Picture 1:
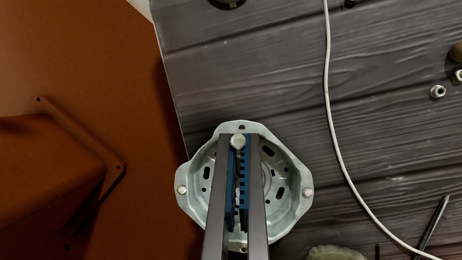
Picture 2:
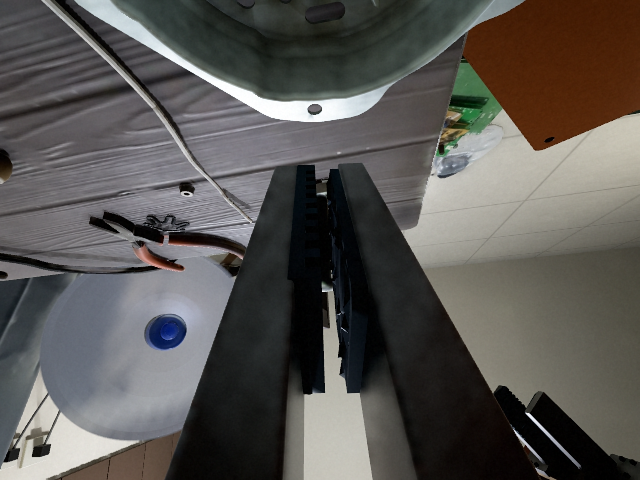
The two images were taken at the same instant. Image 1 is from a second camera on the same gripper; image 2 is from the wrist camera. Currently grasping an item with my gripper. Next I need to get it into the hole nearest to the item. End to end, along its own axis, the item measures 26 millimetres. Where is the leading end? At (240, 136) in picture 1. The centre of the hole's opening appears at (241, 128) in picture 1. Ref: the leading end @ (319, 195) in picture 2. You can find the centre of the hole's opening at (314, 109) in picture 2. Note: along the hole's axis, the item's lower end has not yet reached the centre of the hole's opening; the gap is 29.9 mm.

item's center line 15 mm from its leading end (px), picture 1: (238, 139)
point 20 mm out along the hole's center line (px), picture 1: (240, 133)
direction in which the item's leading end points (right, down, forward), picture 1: [0.08, -0.07, 0.99]
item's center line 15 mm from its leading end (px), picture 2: (322, 248)
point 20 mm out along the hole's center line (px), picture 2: (318, 164)
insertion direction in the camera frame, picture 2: [-0.06, -0.94, 0.34]
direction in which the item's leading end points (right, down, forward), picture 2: [-0.04, -0.97, 0.25]
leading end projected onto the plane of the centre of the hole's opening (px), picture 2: (313, 109)
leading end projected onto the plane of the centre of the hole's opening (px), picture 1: (242, 128)
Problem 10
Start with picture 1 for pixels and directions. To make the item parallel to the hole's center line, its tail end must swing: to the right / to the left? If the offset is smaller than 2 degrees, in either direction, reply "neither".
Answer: neither
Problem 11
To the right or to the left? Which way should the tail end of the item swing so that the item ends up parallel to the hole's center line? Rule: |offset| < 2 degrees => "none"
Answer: none
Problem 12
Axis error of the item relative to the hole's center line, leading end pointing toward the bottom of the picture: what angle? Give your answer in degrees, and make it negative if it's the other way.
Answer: 5
